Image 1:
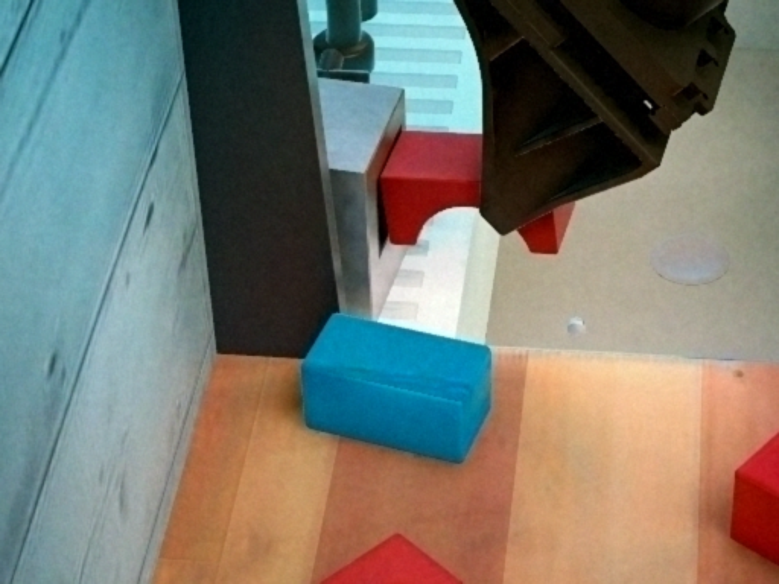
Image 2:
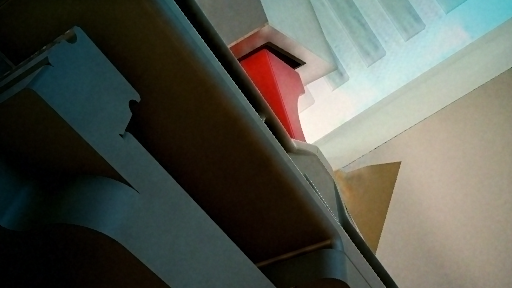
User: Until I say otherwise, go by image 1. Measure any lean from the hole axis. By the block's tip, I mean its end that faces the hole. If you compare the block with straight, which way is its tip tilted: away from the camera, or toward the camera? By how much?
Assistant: Away from the camera, 4 degrees
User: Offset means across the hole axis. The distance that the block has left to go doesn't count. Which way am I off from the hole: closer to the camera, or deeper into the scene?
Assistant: Closer to the camera.
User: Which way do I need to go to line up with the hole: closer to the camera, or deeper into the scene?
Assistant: Deeper into the scene.
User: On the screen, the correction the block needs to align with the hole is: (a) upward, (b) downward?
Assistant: (b) downward
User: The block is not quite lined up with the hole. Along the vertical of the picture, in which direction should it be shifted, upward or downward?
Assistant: Downward
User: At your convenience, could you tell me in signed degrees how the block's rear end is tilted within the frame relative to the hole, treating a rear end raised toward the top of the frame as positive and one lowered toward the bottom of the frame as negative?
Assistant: +5°
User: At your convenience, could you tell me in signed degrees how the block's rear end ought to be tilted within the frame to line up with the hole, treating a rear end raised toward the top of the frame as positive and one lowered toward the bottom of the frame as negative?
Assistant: -5°
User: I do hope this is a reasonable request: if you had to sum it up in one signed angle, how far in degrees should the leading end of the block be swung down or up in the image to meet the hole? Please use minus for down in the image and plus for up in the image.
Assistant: +5°
